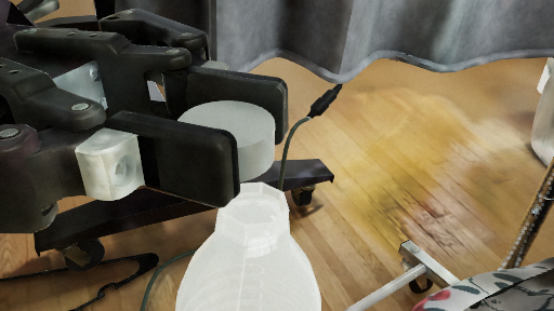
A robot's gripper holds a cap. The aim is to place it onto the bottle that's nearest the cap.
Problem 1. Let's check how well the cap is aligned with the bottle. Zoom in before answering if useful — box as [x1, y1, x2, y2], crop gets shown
[100, 60, 320, 280]
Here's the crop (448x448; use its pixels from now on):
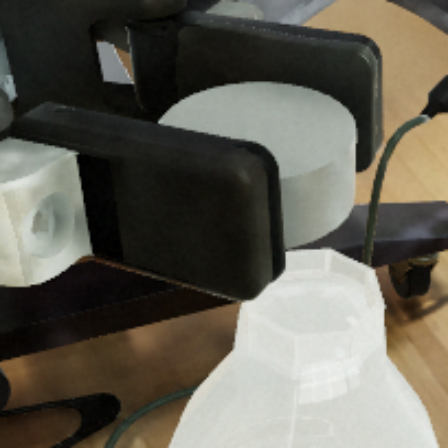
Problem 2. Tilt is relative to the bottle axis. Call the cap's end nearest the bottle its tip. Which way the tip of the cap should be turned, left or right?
It should be turned to the left.
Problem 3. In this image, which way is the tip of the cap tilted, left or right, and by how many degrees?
Right, 2.1 degrees
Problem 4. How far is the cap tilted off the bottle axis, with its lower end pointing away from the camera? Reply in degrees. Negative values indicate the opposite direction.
-1.4
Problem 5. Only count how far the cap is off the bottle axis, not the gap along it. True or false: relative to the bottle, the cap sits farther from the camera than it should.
False
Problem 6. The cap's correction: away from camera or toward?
Away from the camera.
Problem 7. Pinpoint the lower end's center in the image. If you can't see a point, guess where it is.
(259, 194)
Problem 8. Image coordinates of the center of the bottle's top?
(313, 291)
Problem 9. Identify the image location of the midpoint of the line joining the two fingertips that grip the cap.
(329, 163)
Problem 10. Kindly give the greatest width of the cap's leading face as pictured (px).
190
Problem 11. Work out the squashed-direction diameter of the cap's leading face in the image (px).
105
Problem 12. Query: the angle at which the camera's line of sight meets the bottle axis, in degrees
49.6
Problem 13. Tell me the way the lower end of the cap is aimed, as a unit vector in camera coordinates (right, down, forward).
[-0.03, 0.84, 0.55]
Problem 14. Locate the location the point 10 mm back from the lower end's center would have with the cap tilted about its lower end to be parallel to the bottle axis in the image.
(260, 139)
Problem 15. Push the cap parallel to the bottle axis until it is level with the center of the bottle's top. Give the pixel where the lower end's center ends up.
(259, 295)
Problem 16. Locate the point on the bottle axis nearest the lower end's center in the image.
(317, 192)
